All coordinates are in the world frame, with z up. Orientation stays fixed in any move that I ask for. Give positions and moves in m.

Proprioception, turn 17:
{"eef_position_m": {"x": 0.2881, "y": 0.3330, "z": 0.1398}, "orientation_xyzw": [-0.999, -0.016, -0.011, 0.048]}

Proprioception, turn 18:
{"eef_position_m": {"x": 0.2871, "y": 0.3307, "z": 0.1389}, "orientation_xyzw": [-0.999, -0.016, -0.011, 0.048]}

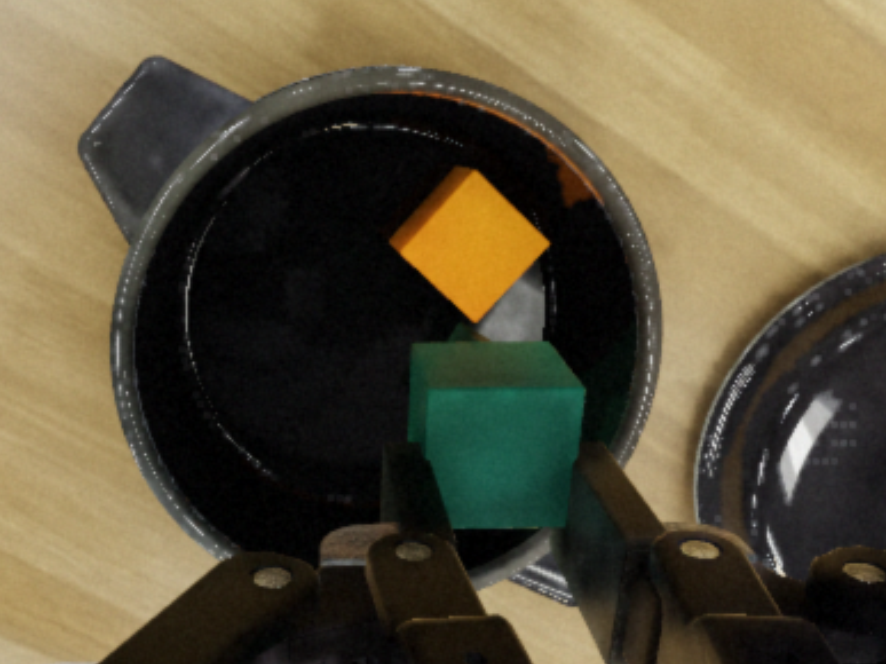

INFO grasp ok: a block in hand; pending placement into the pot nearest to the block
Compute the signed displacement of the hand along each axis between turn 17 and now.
{"x": -0.0010, "y": -0.0023, "z": -0.0009}
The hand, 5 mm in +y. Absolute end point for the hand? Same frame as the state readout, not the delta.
{"x": 0.2871, "y": 0.3357, "z": 0.1389}
